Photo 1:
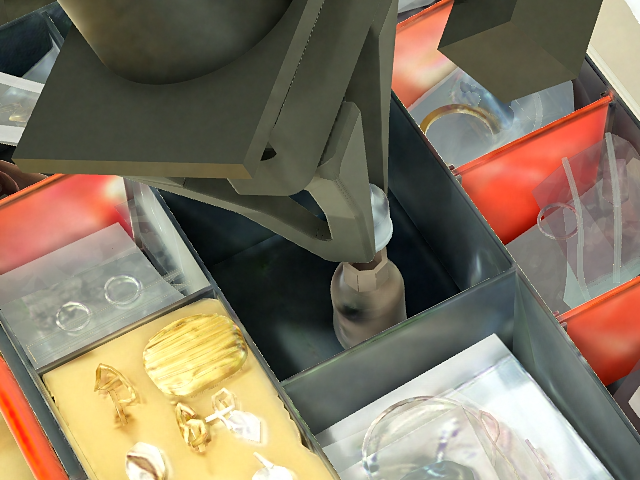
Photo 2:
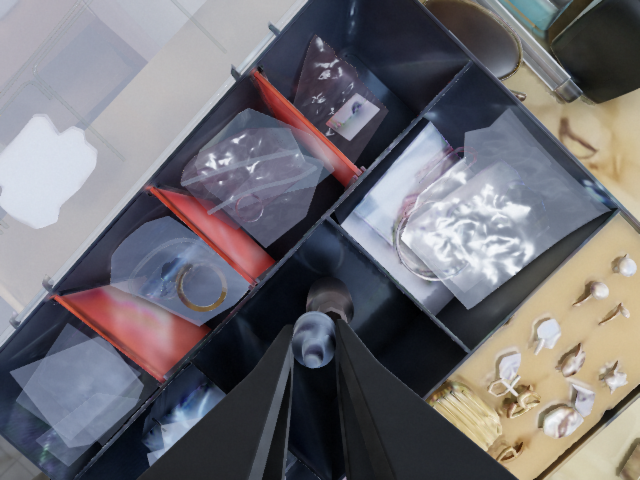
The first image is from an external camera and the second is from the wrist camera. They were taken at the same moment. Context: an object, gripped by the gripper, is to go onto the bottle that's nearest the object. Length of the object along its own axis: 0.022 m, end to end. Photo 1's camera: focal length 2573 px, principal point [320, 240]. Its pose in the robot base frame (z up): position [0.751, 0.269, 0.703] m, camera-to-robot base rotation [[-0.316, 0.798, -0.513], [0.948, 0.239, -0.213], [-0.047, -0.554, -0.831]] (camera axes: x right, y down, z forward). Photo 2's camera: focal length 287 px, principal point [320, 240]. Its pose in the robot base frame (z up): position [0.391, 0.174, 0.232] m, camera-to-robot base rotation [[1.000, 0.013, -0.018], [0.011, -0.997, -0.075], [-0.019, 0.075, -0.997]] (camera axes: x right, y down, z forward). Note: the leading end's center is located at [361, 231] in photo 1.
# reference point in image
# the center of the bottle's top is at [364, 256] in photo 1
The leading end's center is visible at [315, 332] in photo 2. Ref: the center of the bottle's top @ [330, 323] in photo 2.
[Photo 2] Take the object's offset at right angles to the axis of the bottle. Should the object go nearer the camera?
Yes

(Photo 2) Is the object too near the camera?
No

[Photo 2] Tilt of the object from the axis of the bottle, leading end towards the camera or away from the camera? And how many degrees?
0°

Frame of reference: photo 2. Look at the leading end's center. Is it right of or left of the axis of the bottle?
left

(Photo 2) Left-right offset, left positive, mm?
6.0 mm

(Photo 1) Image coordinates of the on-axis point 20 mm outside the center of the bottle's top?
[362, 214]

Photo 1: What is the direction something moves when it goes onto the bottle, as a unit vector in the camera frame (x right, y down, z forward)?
[0.05, 0.55, 0.83]

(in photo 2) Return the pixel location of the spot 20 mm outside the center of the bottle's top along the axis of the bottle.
[332, 345]

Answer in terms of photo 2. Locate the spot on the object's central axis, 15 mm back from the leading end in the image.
[314, 349]

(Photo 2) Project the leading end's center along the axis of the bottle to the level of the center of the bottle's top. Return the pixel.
[315, 330]

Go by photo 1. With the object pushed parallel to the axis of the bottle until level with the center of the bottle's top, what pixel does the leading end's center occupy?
[361, 235]
